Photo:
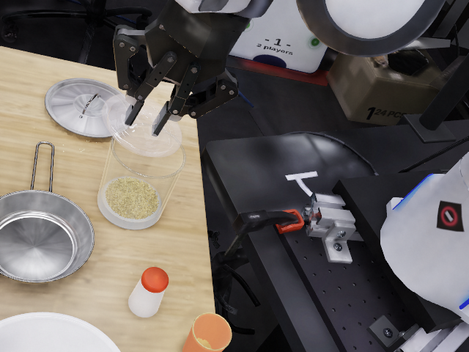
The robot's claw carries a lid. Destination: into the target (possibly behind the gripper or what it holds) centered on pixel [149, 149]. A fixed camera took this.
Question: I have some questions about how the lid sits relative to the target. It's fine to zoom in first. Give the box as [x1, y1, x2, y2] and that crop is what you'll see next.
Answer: [50, 70, 220, 240]
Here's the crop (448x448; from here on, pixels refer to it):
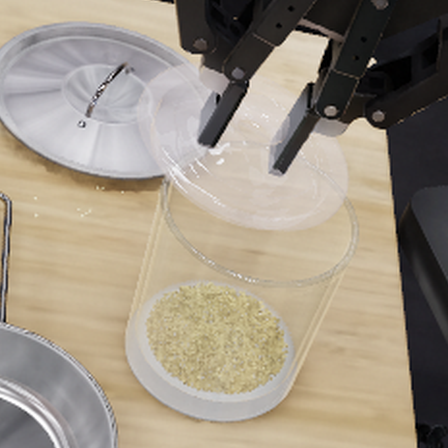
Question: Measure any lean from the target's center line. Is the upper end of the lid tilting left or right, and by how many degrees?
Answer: Right, 9 degrees
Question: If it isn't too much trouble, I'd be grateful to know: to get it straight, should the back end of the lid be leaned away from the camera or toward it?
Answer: Toward
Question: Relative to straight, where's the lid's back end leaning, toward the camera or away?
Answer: It's leaning away from the camera.
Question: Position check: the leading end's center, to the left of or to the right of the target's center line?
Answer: Left
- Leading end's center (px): (235, 163)
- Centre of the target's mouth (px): (262, 210)
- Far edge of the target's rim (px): (281, 151)
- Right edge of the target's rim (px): (352, 240)
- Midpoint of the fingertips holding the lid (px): (242, 146)
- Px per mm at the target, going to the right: 2.4
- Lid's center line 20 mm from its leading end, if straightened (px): (247, 128)
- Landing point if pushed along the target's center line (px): (225, 193)
